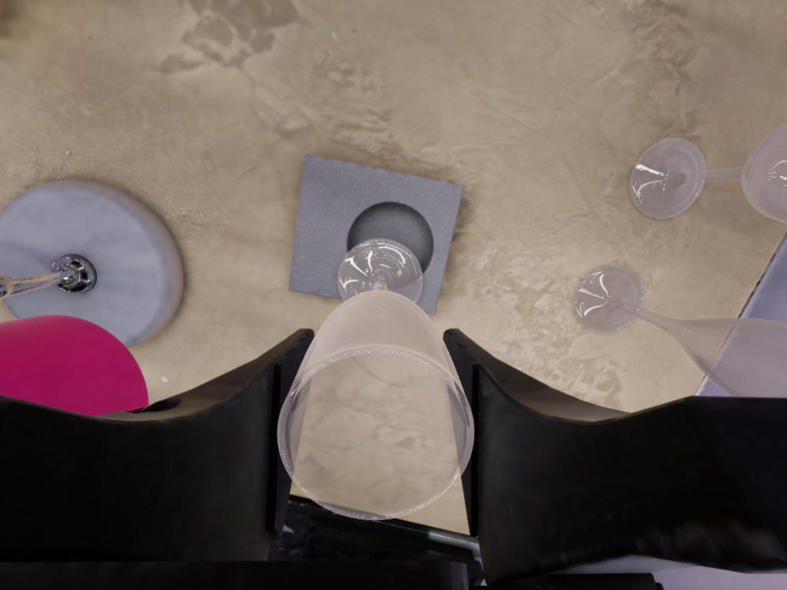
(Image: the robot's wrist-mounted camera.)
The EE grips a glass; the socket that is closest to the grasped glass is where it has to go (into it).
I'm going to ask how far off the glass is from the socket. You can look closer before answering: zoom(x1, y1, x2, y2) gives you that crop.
zoom(240, 130, 650, 540)
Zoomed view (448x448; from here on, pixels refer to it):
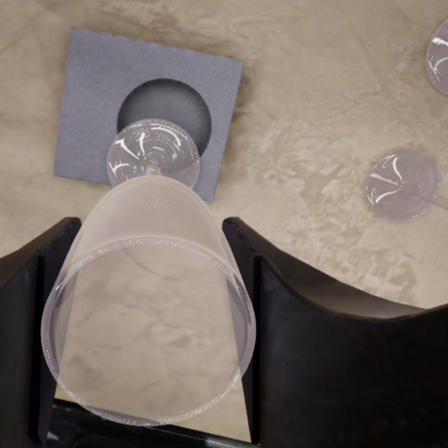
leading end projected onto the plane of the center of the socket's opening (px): [153, 164]
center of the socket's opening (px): [164, 127]
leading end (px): [153, 164]
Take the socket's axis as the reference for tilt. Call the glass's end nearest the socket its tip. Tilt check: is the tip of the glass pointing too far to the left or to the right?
right
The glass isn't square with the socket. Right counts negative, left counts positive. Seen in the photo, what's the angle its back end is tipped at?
2°
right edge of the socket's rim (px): [211, 127]
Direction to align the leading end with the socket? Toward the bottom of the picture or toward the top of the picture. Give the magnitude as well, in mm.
up, 27.8 mm
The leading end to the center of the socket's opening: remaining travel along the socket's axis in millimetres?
Hard to tell when looking along the axis: probably 0 to 19 mm. A look from the side would settle it.
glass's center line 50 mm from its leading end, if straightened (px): [154, 181]
